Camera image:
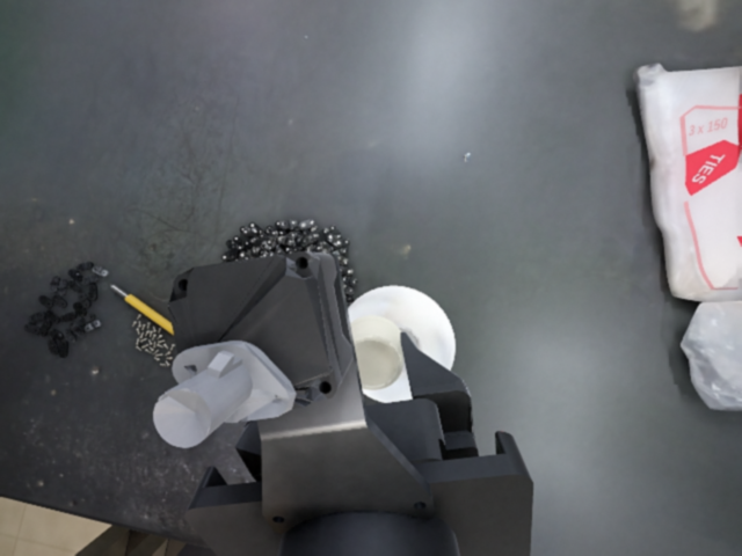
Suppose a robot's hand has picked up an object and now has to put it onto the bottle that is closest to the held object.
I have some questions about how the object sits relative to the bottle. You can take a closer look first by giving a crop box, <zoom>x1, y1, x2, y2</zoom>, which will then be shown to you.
<zoom>300, 260, 460, 420</zoom>
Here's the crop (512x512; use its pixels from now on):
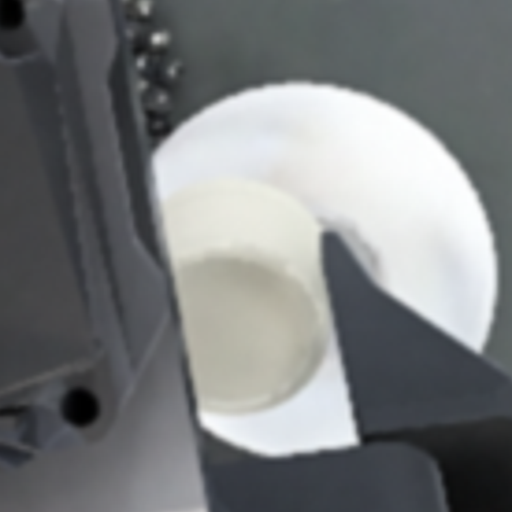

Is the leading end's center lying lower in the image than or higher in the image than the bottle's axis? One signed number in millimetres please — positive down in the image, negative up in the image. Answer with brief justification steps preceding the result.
Leading end at (232, 266), bottle at (315, 286)
Gap along the axis ≈ 10.1 mm
Pushed straight on, it lands at (234, 260)
Its miss has a component of 25.6 px up in the image
Scale that way ≈ 4.76 px/mm
Offset = 25.6 / 4.76 = 5.4 mm
Final answer: -5.4

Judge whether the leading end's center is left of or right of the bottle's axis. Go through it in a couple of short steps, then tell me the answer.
Leading end at (232, 266), bottle at (315, 286)
Gap along the axis ≈ 10.1 mm
Pushed straight on, it lands at (234, 260)
Its miss has a component of 80.4 px left
Scale that way ≈ 4.73 px/mm
Offset = 80.4 / 4.73 = 17.0 mm
Final answer: Left

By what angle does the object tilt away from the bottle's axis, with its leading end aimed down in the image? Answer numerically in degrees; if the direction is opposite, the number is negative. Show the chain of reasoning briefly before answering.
Leading end at (232, 266)
20 mm back along its center line: (227, 319)
If it were straight, that would be at (228, 278)
The difference has a component of 42.1 px down in the image
At about 5.51 px/mm, that's 42.1 / 5.51 = 7.6 mm
Its back end leans asin(7.6 / 20) = 22° that way, so its leading end points up in the image
Final answer: -22

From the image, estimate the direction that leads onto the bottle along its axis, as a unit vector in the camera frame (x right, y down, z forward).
[0.04, 0.09, 0.99]
